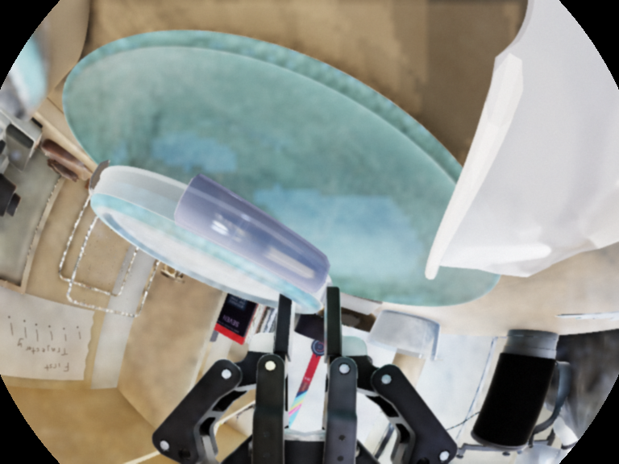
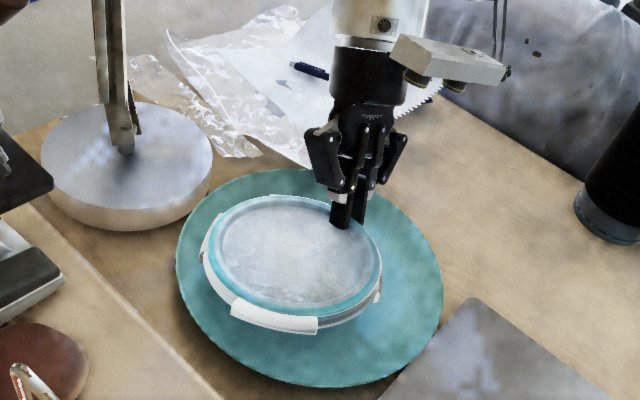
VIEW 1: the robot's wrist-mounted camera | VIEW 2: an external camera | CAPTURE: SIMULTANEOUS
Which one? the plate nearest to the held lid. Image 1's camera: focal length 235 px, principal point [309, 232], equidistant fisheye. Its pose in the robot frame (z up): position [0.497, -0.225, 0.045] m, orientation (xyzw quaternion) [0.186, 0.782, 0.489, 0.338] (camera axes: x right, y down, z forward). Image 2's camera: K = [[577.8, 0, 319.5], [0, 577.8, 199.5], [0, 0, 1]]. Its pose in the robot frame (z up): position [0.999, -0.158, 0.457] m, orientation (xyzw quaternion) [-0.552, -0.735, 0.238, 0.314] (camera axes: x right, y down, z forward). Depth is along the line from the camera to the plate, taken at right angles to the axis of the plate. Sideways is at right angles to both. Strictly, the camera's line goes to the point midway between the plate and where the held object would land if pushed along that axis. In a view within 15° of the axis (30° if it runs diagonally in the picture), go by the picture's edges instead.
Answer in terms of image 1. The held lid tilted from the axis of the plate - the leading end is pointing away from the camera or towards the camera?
away
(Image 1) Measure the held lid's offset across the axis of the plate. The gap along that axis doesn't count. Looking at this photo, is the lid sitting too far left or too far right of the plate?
It's sitting too far left.
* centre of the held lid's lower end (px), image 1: [209, 242]
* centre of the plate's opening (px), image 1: [256, 242]
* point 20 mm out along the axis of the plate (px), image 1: [244, 270]
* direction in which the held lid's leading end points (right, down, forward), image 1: [0.28, -0.86, 0.42]
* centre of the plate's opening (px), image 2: [315, 261]
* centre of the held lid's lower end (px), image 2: [291, 263]
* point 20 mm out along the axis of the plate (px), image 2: [319, 248]
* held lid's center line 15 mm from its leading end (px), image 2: [294, 252]
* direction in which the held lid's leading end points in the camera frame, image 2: [-0.17, 0.79, 0.59]
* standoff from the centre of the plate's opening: 12.2 mm
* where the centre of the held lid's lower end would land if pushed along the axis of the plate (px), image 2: [289, 271]
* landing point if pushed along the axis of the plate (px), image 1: [216, 226]
